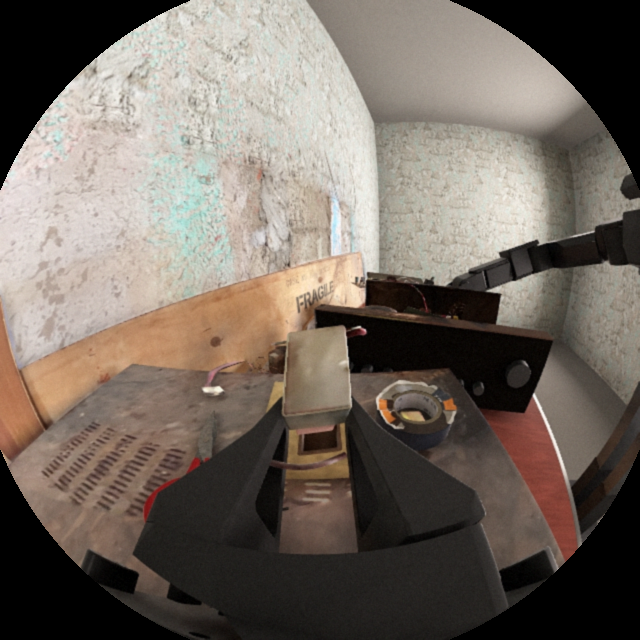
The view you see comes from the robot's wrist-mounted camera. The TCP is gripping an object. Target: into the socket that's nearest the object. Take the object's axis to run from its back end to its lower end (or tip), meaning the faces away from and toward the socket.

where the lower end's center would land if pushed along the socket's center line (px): (316, 432)
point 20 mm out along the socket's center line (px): (319, 406)
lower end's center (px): (315, 404)
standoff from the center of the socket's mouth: 24.6 mm
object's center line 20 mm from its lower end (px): (314, 392)
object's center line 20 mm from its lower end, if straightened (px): (313, 376)

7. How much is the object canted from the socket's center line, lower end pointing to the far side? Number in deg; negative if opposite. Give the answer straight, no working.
34

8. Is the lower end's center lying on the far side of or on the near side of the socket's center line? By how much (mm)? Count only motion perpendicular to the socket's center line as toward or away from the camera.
3.2 mm to the near side

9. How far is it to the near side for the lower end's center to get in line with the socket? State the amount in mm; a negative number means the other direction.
-3.2
